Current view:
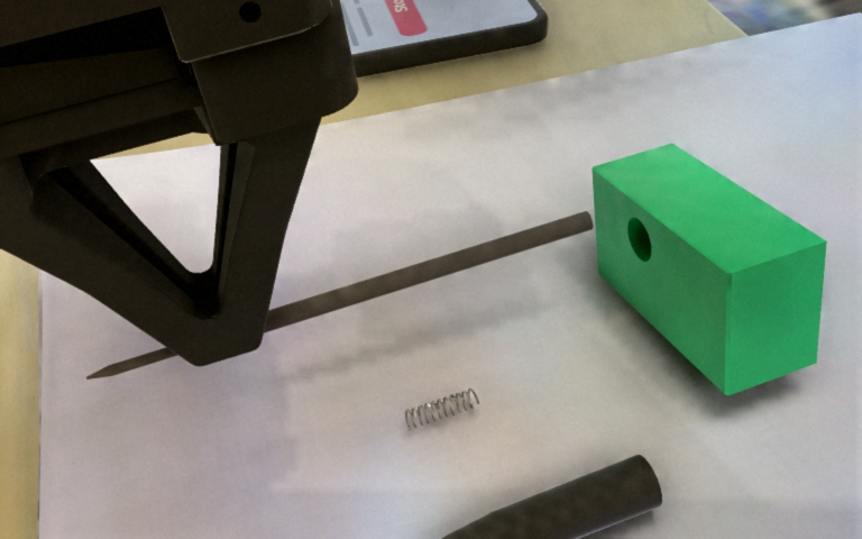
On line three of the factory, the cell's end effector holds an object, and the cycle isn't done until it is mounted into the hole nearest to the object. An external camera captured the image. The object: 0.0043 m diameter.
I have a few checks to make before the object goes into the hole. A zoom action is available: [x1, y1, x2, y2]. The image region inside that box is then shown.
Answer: [420, 80, 680, 340]
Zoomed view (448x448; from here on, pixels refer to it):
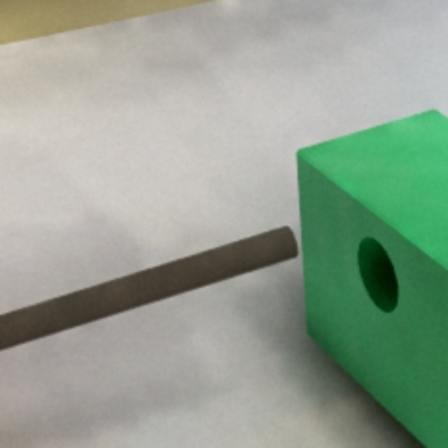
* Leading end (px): [291, 241]
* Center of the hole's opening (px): [377, 274]
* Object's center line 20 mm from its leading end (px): [145, 287]
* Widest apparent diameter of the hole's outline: 79 px
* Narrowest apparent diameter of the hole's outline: 34 px
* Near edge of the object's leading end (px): [296, 239]
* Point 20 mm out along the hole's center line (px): [237, 319]
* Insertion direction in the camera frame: [0.93, -0.29, 0.22]
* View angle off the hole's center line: 65 degrees
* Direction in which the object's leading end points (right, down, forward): [0.95, -0.30, 0.12]
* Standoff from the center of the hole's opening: 9.4 mm
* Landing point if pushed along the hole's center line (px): [356, 221]
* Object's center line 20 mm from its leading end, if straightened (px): [148, 286]

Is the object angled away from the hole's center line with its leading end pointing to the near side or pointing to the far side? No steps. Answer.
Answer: Near side
